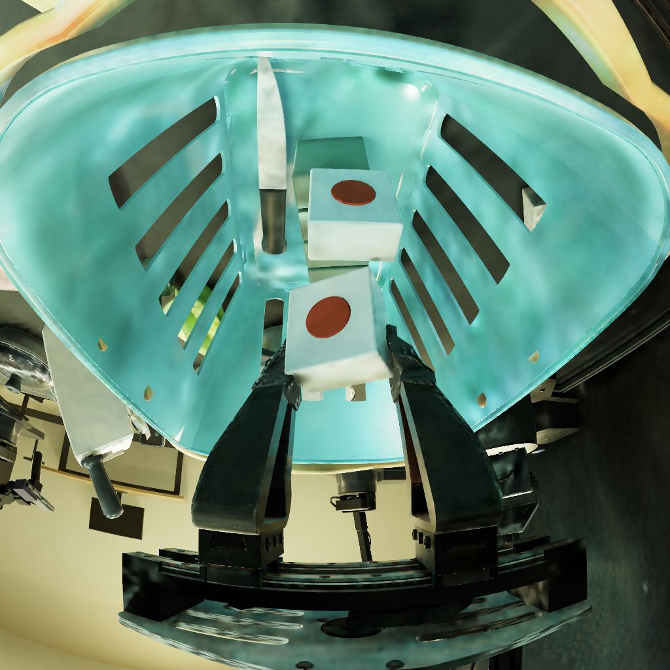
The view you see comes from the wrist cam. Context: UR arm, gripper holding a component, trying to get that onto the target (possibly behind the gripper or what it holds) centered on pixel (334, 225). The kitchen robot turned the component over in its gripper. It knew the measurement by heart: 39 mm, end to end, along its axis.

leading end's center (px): (337, 291)
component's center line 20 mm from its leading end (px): (338, 331)
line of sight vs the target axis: 40°
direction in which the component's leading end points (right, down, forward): [-0.02, -0.84, 0.54]
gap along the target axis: 44 mm
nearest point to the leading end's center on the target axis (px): (337, 292)
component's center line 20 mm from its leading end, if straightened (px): (339, 331)
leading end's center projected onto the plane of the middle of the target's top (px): (335, 224)
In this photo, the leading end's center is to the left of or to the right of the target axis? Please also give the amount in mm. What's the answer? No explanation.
0 mm
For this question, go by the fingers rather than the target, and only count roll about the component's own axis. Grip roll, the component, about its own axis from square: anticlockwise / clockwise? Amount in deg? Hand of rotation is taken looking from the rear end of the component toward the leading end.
19° anticlockwise
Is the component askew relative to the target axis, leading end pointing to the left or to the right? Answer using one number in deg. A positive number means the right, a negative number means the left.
0
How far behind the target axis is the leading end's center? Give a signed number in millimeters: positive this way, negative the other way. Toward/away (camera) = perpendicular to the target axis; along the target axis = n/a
-1
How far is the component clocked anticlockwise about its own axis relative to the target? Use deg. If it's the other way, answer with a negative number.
20
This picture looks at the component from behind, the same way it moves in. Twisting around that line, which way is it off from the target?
Counterclockwise.
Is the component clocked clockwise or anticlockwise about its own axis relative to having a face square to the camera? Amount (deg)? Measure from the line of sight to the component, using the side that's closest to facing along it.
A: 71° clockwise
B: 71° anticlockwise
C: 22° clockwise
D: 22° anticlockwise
D
